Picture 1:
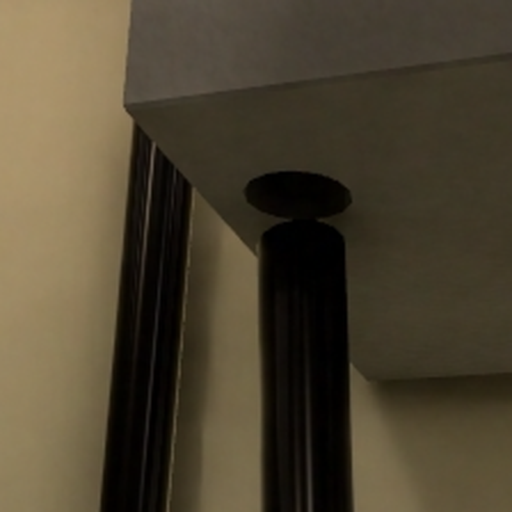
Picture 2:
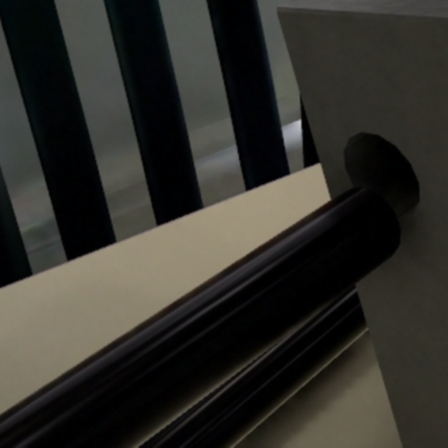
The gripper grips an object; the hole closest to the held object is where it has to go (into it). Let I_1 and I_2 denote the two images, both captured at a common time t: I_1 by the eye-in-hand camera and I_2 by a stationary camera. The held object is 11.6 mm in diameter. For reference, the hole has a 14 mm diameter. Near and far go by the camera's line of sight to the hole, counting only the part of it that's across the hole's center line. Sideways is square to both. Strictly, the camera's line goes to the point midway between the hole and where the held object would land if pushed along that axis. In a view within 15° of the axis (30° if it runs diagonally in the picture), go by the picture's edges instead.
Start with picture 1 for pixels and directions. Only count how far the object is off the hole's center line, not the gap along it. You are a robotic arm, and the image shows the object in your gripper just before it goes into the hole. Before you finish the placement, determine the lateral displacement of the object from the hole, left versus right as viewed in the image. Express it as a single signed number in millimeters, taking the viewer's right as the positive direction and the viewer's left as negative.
+0.9 mm

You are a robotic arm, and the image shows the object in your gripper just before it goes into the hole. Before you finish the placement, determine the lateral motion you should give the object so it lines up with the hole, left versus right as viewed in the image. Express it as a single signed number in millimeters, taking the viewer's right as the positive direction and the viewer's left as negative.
-0.9 mm

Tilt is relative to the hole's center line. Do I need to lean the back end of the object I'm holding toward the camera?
No.

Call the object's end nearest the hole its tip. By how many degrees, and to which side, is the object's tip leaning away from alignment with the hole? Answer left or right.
4 degrees, left

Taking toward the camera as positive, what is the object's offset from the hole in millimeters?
-6.4 mm
